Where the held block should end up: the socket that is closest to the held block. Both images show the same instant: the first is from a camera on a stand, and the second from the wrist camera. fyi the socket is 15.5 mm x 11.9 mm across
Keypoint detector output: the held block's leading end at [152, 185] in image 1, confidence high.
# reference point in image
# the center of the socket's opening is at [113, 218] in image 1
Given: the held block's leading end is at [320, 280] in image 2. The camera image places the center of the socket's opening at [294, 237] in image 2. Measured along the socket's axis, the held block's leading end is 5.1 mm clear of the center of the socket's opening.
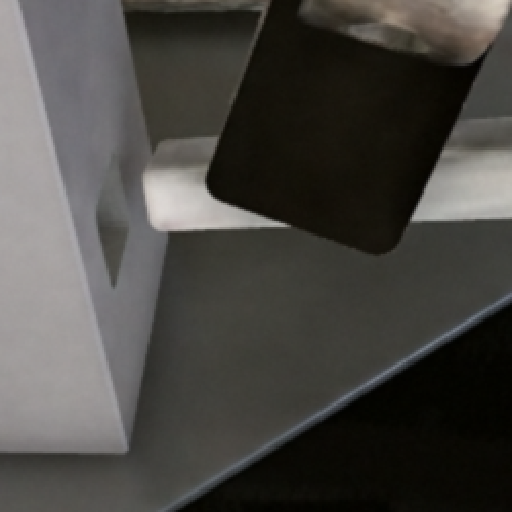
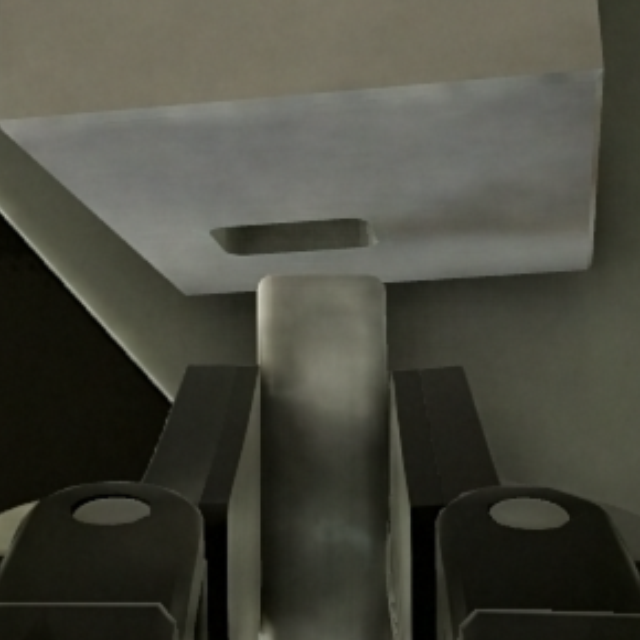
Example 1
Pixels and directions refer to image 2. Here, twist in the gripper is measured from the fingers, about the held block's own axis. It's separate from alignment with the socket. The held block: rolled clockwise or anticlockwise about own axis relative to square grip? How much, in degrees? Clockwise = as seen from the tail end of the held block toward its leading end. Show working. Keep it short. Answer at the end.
Across its leading end, its midline runs from [258, 280] to [383, 281]
Square in the fingers, that would run from [258, 281] to [383, 280]
So it's rolled about 2° clockwise
Answer: 2° clockwise
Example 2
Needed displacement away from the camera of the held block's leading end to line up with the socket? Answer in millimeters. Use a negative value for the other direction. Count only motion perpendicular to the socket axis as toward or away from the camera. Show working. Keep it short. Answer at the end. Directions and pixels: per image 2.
Image 2: leading end at [320, 280], socket at [294, 237]
Image 1: leading end at [152, 185], socket at [113, 218]
Let g be the gap along the axis, d the offset away from image 2's camera, and s the offset to the right in image 2
s ≈ 2.3 mm
In image 2 it looks 4.2 mm out along the axis: 0.97 g + 0.24 d = 4.2
In image 1 it looks -3.9 mm across the axis (down is positive): 0.9 d - 0.44 s = -3.9
Solving: g = 5.1 mm, d = -3.2 mm
Answer: 3.2
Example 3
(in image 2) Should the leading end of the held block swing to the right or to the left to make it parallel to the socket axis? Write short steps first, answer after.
Leading end at [320, 280]
30 mm back along its center line: [322, 607]
If it were straight, that would be at [332, 607]
The difference has a component of 10.0 px to the left
At about 11.14 px/mm, that's 10.0 / 11.14 = 0.9 mm
Its tail end leans asin(0.9 / 30) = 2° that way, so its leading end points to the right
Answer: Left
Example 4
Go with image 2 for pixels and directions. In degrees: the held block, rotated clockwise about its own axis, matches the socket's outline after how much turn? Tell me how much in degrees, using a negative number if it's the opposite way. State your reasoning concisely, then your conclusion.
Across its leading end, its midline runs from [258, 280] to [383, 281]
Matched to the socket, that would run from [259, 282] to [382, 278]
So it's rolled about 10° clockwise
Answer: -10
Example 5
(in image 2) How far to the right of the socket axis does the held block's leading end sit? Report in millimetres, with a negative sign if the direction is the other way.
2.3
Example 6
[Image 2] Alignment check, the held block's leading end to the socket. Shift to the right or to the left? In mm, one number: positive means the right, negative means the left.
-2.3
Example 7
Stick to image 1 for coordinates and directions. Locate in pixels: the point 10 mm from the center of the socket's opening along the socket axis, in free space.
[192, 214]
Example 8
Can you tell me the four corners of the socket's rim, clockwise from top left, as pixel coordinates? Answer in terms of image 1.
[114, 146], [130, 222], [113, 295], [94, 215]
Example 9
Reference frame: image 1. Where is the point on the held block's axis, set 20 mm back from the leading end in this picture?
[316, 176]
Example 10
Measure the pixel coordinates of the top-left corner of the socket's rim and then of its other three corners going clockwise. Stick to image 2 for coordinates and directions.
[204, 228], [366, 216], [380, 246], [229, 256]
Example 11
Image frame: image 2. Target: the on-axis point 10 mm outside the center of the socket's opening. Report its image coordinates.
[298, 338]
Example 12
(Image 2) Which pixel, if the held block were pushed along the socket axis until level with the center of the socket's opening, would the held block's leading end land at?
[318, 228]
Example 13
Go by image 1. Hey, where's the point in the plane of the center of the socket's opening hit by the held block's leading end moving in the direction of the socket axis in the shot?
[112, 187]
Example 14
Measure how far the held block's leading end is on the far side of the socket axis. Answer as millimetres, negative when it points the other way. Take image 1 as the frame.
0.8
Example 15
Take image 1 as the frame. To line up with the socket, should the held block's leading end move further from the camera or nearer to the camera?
Nearer
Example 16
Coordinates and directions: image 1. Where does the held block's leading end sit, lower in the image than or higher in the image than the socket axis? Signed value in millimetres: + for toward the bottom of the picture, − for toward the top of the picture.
-3.9
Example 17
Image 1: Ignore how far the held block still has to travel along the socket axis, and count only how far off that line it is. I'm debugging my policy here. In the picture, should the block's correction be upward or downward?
Downward
